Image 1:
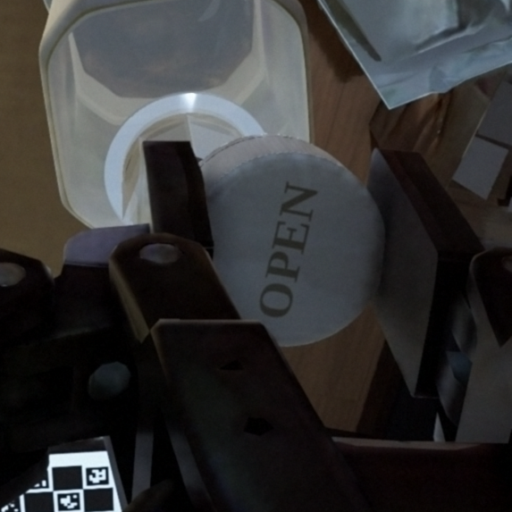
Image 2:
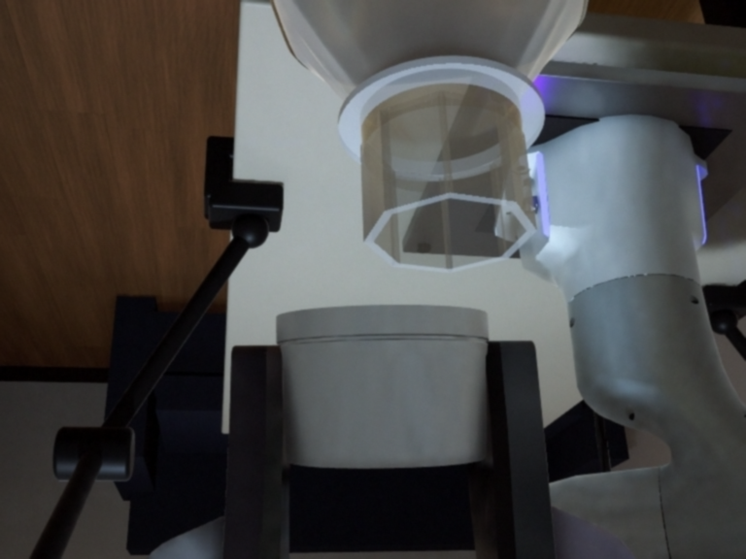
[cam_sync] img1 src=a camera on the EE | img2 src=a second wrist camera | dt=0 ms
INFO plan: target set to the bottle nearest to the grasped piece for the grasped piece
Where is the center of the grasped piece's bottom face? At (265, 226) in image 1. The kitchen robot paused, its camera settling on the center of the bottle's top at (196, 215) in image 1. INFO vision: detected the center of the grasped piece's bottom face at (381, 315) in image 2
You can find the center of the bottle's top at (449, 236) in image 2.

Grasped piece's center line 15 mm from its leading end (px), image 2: (384, 417)
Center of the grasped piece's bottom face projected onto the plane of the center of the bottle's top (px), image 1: (257, 199)
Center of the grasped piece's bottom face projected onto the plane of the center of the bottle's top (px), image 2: (378, 248)
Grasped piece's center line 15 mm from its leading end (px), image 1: (281, 242)
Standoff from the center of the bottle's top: 11.1 mm
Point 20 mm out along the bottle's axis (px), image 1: (205, 267)

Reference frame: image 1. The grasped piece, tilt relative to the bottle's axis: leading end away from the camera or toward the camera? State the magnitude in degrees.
15 degrees away

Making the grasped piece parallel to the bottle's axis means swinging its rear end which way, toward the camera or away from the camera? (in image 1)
Away

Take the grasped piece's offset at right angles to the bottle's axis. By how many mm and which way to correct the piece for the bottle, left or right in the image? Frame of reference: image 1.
11.0 mm left

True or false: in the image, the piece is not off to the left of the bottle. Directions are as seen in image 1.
True
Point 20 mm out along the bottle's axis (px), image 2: (459, 362)

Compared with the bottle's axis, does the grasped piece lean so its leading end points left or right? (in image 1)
Left

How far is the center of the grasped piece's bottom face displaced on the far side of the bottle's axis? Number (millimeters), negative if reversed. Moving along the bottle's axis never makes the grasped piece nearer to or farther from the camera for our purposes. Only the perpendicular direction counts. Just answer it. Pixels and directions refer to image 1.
-0.3

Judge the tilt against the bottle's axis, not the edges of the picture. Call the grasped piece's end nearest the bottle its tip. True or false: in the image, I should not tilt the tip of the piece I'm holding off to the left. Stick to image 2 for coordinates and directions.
False

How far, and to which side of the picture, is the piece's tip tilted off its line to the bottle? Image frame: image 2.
2° to the right
